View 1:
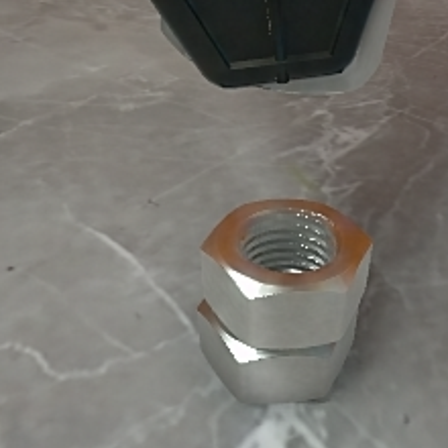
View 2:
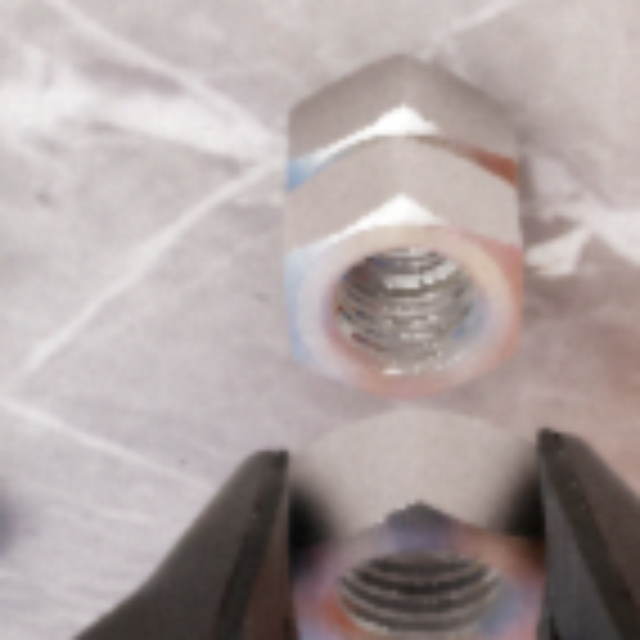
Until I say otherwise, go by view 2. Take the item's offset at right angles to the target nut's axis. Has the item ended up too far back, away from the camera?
No
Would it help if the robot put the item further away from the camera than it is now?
Yes
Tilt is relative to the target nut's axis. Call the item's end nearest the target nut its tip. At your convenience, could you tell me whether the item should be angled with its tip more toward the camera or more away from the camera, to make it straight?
Away
